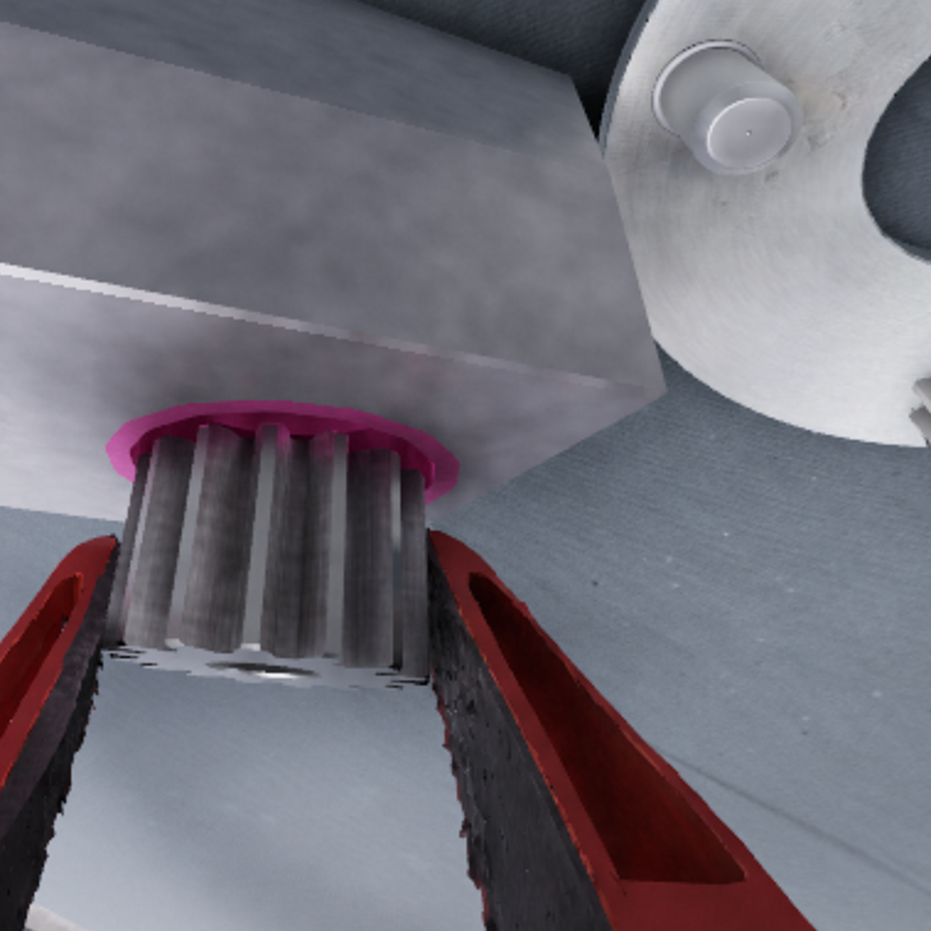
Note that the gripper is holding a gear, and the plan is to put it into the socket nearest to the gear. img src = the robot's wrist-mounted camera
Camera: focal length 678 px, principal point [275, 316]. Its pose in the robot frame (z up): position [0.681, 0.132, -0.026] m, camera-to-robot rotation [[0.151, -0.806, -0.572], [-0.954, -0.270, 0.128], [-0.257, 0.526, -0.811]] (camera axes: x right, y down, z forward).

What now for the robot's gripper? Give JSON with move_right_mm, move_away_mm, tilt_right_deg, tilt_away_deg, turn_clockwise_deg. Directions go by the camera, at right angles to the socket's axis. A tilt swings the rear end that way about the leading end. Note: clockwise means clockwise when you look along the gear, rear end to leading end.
{"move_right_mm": 0.1, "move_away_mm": 0.2, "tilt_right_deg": 1, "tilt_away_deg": 1, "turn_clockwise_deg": 0}

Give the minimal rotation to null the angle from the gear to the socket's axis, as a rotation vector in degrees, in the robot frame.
[1, -1, 0]

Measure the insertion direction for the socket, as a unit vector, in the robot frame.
[0.39, 0.23, -0.89]
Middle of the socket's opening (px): [281, 473]
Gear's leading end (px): [280, 479]
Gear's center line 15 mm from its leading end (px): [271, 584]
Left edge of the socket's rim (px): [131, 463]
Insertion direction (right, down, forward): [0.06, -0.85, 0.53]
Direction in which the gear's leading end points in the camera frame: [0.08, -0.84, 0.54]

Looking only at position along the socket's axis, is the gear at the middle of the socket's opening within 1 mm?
Yes
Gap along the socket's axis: 1.0 mm
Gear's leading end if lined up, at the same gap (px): [280, 479]
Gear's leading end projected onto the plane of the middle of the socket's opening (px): [280, 473]
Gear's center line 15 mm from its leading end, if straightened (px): [273, 585]
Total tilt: 1°
